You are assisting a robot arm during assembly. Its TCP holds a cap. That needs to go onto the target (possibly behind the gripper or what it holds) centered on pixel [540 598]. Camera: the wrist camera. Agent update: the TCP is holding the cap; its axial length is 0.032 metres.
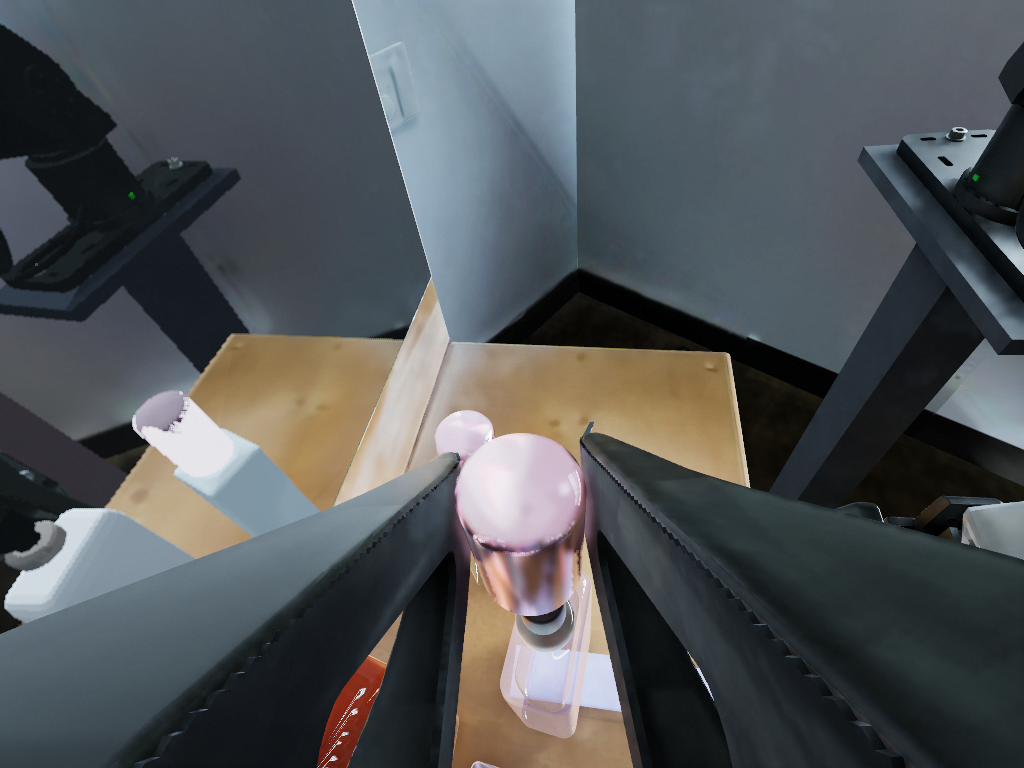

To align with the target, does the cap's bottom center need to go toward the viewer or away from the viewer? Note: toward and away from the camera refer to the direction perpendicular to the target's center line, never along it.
away
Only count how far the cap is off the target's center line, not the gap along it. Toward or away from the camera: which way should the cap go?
Away from the camera
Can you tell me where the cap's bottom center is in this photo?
[530, 562]
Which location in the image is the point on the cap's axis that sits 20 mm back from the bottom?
[523, 516]
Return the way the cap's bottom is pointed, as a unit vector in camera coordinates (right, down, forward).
[0.08, 0.64, 0.76]
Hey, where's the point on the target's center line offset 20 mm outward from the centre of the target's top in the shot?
[534, 567]
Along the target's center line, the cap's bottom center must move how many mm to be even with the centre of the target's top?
30.9 mm
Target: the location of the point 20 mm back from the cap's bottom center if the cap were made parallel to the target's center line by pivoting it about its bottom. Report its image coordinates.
[520, 515]
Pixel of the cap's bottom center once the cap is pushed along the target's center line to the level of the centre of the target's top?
[541, 611]
